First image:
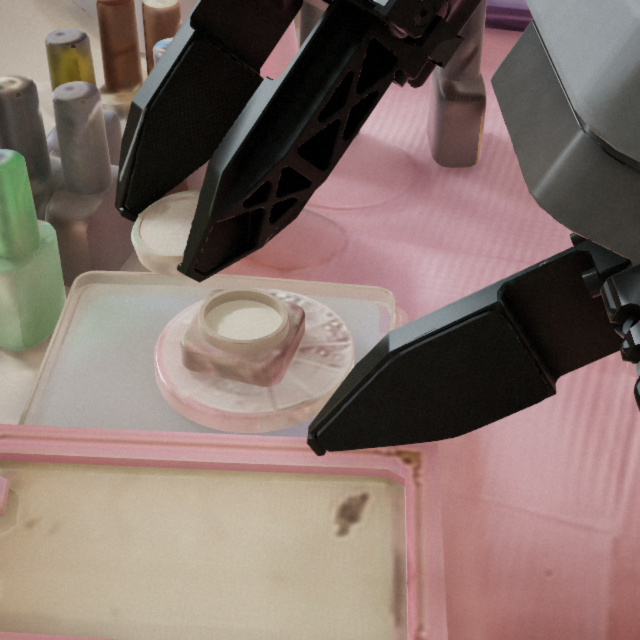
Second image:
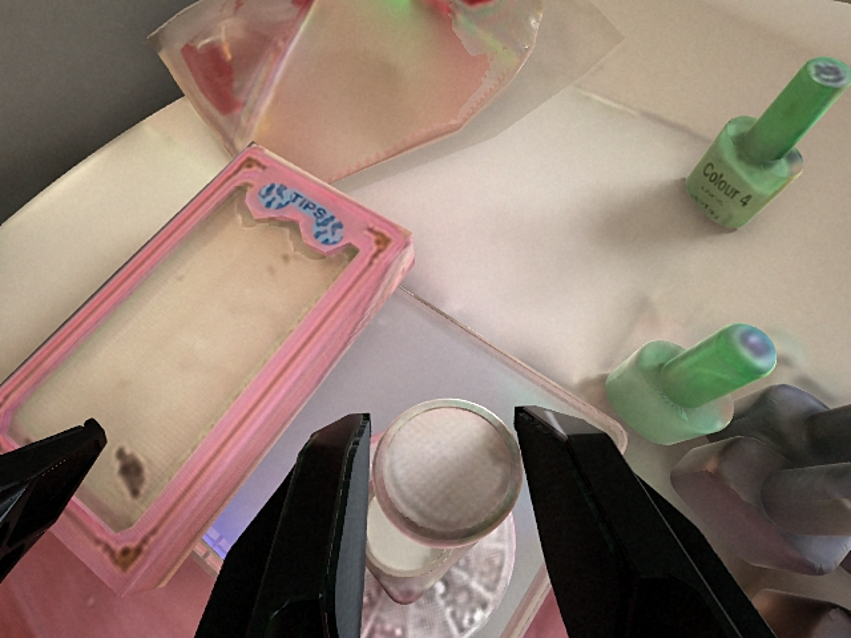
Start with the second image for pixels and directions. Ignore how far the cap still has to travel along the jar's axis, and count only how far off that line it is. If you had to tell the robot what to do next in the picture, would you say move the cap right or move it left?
I'd say move it left.
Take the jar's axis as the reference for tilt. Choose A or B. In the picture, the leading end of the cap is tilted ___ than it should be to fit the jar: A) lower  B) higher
A
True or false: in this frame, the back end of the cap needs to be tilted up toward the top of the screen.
False
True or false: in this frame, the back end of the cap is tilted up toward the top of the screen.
True
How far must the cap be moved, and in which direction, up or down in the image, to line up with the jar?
9.9 mm down
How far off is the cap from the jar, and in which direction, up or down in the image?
9.9 mm up
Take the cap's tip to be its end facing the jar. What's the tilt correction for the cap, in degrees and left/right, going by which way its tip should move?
2° right
